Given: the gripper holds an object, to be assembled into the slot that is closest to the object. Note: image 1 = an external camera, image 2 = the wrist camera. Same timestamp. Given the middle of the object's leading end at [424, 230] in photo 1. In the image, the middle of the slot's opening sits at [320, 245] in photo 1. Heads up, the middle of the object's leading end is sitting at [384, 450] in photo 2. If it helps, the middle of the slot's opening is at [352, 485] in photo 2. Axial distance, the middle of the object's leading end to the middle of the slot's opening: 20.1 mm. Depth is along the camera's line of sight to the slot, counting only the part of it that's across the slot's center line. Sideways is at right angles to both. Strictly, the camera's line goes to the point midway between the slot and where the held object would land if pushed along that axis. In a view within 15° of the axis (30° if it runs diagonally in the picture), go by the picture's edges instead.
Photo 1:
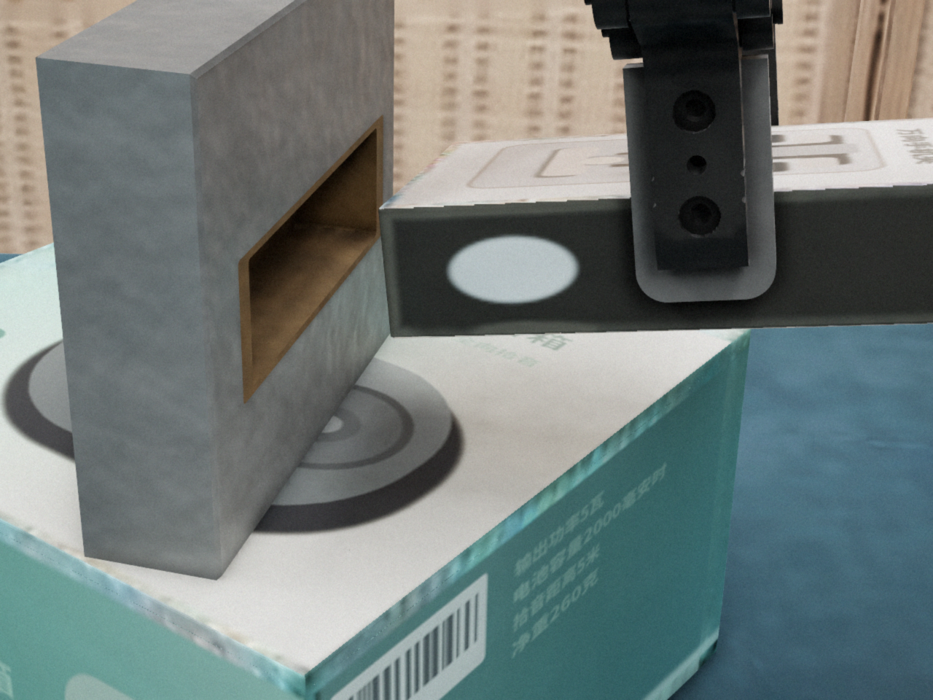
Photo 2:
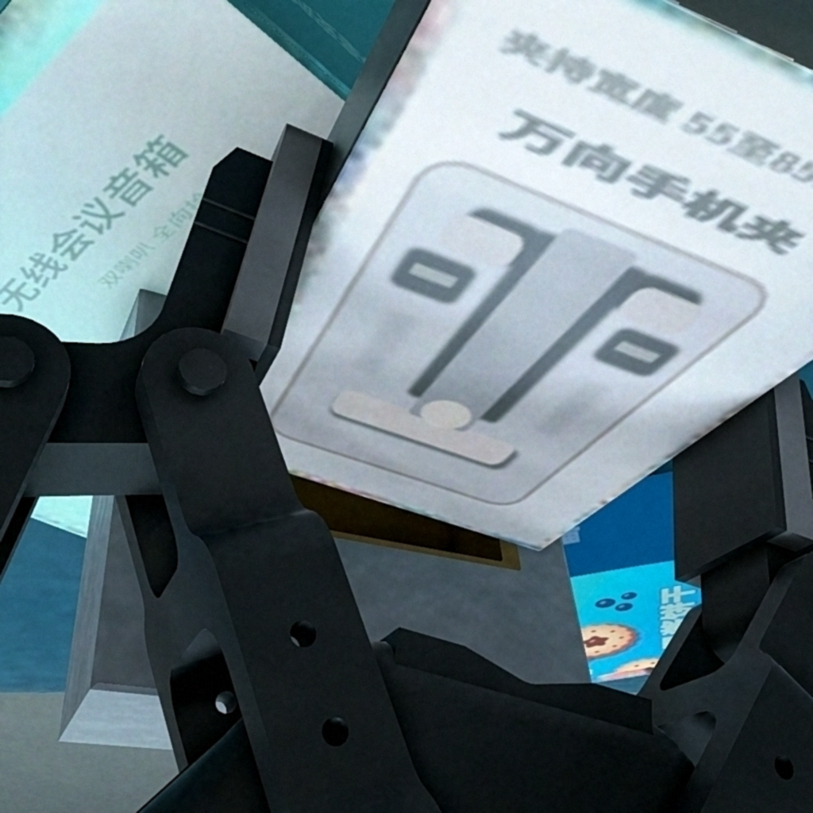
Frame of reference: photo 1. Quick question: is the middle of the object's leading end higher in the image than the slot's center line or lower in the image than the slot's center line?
higher
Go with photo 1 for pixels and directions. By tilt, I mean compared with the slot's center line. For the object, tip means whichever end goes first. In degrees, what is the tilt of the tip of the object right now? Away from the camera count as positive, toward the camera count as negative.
-2°
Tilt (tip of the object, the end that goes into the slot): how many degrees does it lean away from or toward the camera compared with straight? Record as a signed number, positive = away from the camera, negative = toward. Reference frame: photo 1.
-2°
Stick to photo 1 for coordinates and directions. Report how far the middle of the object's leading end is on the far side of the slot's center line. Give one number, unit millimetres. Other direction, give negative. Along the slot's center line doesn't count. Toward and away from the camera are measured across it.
1
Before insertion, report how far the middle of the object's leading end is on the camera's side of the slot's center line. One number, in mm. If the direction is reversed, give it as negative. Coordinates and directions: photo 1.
-1
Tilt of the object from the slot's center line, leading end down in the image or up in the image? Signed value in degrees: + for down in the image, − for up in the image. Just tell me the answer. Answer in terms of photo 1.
10
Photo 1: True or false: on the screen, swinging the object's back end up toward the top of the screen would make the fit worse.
True
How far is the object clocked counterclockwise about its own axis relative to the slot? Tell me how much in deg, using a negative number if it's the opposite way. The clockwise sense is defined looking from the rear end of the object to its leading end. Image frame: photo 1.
-10
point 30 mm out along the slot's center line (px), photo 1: [470, 265]
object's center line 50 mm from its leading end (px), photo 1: [689, 218]
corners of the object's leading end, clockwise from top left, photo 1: [376, 207], [452, 141], [462, 248], [389, 339]
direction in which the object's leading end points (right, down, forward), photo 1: [-0.98, 0.03, 0.19]
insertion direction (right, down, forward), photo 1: [-0.97, -0.14, 0.21]
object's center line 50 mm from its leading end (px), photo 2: [498, 307]
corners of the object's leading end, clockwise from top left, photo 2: [224, 345], [546, 454], [540, 552], [194, 445]
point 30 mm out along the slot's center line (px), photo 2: [417, 405]
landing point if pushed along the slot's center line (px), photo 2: [342, 502]
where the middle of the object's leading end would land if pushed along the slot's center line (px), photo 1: [324, 218]
